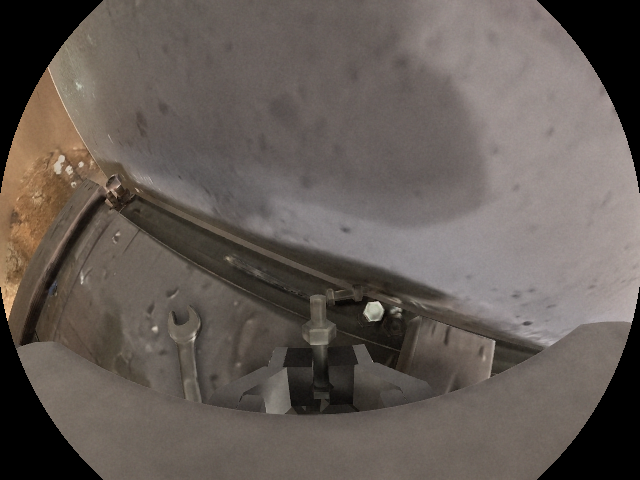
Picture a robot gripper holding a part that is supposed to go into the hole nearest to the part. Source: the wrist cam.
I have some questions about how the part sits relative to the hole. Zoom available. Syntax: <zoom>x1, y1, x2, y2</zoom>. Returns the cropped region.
<zoom>230, 280, 410, 460</zoom>
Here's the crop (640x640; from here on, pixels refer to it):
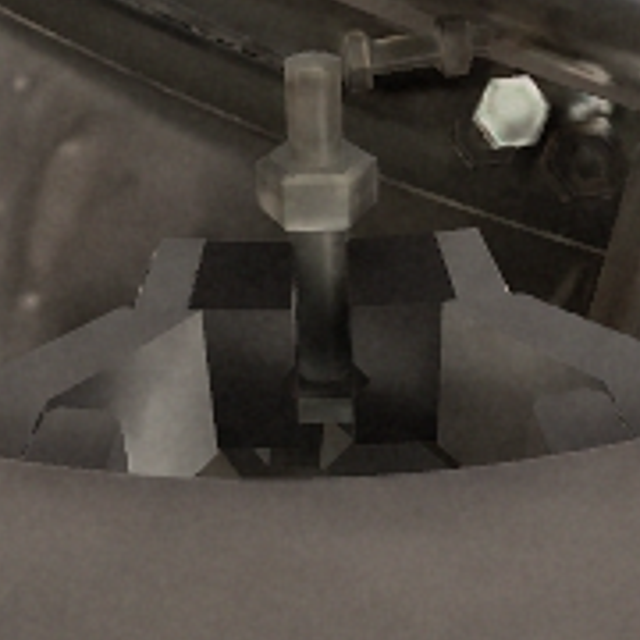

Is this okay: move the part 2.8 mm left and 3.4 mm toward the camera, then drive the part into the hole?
Not yet. Swing the part's tail end 5° right and 7° away from the camera, pivoting on its leading end. Then make that move, and slide it straight in.

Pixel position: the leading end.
(325, 396)

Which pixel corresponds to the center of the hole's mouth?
(297, 437)

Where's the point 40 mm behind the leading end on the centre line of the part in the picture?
(314, 100)

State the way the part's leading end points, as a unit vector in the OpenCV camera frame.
[0.03, 1.00, 0.07]

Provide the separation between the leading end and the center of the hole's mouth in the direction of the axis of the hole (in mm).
4.4 mm

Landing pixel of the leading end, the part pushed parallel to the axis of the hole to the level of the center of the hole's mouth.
(322, 423)
